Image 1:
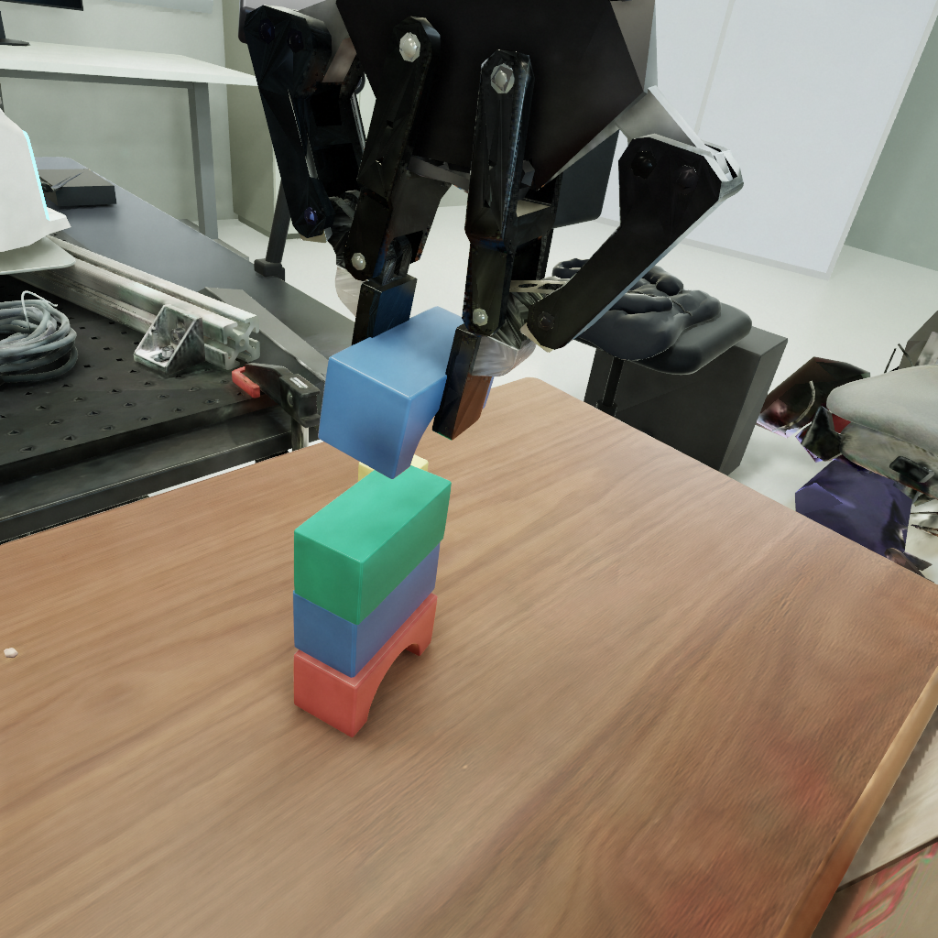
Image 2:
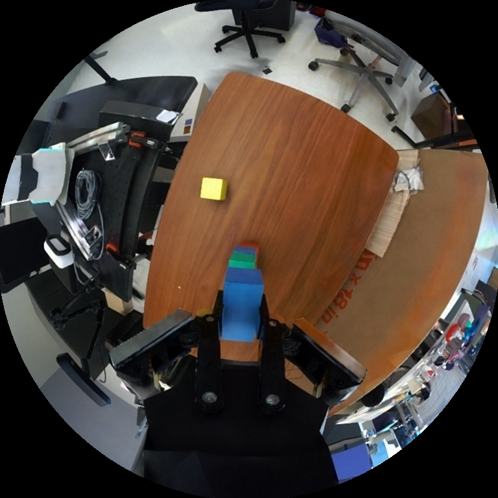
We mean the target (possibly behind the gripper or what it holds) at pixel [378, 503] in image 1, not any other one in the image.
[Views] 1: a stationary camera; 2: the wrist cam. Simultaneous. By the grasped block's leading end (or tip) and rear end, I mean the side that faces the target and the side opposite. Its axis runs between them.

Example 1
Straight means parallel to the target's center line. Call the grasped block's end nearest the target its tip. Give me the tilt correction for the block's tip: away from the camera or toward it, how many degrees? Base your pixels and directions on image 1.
Toward the camera, 5°

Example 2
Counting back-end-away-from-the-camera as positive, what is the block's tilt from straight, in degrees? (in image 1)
-5 degrees

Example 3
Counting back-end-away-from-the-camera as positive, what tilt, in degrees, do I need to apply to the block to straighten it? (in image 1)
5 degrees

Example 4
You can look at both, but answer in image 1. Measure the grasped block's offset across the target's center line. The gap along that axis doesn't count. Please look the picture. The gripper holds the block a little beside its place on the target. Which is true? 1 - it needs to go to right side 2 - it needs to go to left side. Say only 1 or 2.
2

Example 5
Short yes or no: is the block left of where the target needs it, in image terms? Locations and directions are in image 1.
No

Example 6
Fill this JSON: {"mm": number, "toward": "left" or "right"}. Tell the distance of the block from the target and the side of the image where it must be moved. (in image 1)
{"mm": 8, "toward": "left"}

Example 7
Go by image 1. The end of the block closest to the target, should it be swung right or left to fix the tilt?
It should be swung right.

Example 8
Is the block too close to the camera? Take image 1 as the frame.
No.
